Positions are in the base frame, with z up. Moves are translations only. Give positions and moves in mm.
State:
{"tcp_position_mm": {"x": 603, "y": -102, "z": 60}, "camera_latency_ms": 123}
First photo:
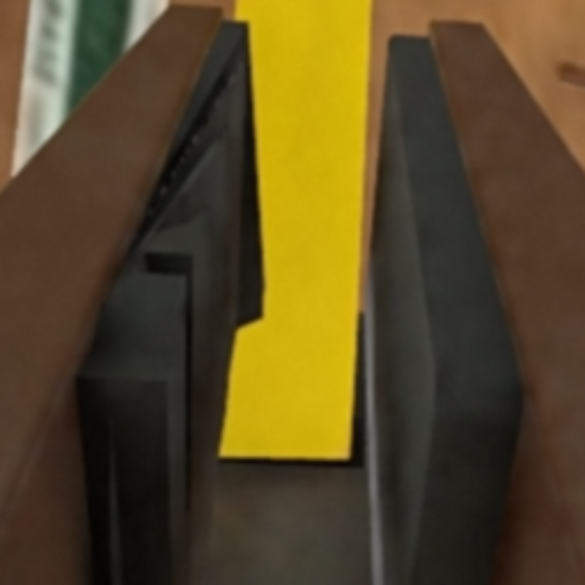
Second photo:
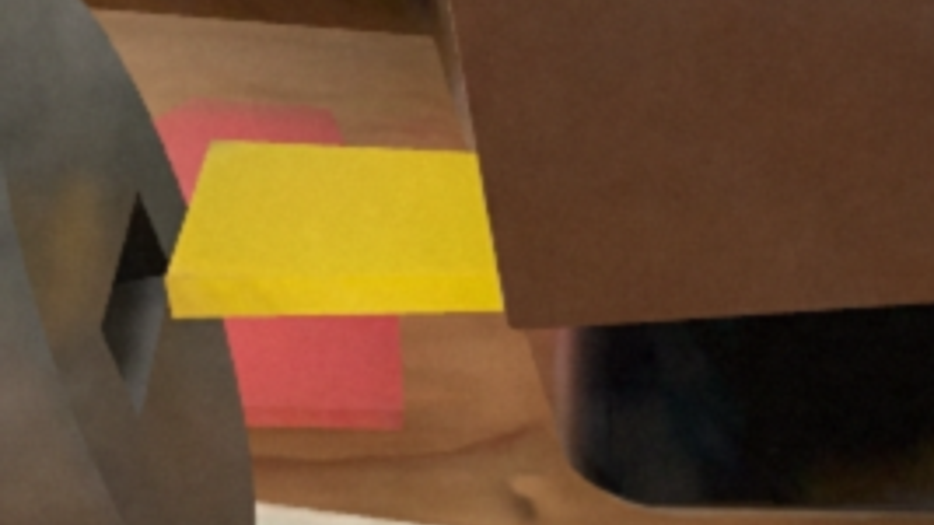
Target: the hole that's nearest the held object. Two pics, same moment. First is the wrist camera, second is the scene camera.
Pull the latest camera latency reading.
123 ms
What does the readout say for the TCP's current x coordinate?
603 mm
